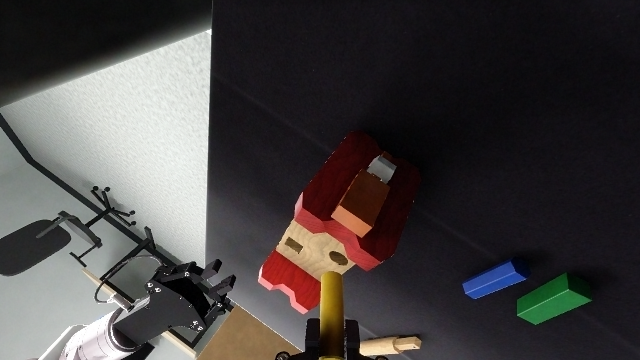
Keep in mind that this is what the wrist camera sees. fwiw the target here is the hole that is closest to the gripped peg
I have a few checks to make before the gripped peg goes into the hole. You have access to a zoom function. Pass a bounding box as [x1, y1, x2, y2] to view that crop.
[230, 190, 400, 360]
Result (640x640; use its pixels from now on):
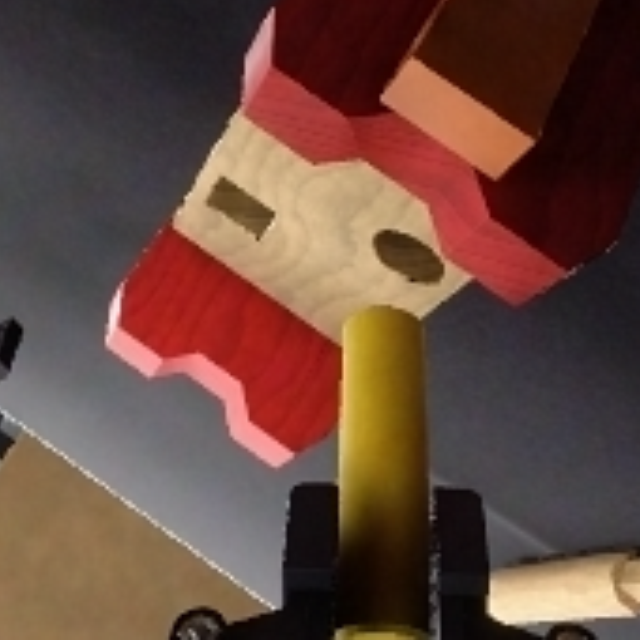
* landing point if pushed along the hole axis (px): (419, 257)
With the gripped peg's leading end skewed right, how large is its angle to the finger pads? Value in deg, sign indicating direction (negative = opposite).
0
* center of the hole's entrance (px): (408, 257)
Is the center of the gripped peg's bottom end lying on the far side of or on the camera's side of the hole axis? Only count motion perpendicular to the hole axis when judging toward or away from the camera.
camera's side
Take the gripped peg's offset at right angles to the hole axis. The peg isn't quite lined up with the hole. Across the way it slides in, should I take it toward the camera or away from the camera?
away
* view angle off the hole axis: 61°
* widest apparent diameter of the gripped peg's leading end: 81 px
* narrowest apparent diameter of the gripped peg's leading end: 41 px
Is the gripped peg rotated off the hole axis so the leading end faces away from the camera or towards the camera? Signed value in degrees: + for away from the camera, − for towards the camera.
6
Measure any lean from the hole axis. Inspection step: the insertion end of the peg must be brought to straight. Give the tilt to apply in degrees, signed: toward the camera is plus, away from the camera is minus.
6°
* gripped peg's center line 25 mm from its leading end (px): (383, 456)
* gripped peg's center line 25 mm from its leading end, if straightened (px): (323, 441)
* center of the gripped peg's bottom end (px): (384, 324)
